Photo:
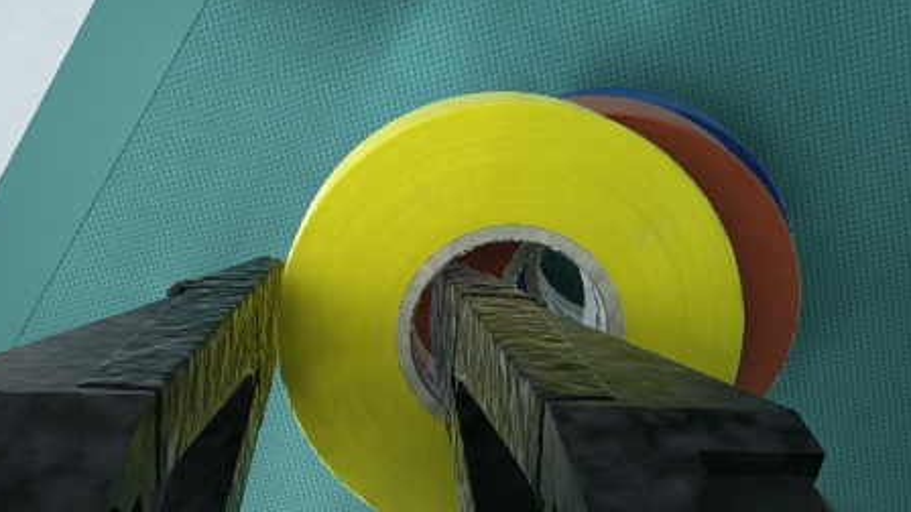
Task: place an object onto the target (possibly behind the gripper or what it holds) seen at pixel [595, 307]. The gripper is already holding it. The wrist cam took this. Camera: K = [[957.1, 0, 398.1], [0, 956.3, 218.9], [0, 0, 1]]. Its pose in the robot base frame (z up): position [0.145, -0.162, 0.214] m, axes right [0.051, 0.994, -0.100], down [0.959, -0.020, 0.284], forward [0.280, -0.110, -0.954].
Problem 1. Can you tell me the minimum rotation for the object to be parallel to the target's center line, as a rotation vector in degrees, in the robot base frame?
[6, 4, 0]

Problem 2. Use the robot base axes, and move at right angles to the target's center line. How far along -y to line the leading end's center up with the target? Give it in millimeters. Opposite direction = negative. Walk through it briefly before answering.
Move right ≈ 17.8 mm, along [-0.11, 0.99, 0.00]
Move to the far side ≈ 6.6 mm, along [0.99, 0.11, 0.00]
y: 17.8 × 0.99 + 6.6 × 0.11 = 18.3 mm
Final answer: -18.3

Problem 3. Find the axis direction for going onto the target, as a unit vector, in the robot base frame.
[0.00, 0.00, -1.00]

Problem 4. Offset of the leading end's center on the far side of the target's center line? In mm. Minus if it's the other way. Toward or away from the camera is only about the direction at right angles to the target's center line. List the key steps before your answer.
Leading end at [497, 302], target at [595, 307]
Gap along the axis ≈ 8.4 mm
Pushed straight on, it lands at [497, 286]
Its miss has a component of 32.4 px to the near side
Scale that way ≈ 4.91 px/mm
Offset = 32.4 / 4.91 = 6.6 mm
Final answer: -6.6

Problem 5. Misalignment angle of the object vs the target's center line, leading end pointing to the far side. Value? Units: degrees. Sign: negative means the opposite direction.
+4

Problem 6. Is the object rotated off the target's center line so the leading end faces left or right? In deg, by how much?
6° left

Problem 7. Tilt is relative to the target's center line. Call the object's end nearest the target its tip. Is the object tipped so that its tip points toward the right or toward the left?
Its tip points toward the left.

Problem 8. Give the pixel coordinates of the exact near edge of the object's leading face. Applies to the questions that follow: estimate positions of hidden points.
[466, 94]

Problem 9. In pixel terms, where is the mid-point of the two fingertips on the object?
[359, 280]

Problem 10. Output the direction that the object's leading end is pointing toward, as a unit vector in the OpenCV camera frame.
[0.00, -0.21, 0.98]

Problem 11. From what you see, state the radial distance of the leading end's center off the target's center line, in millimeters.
19.0
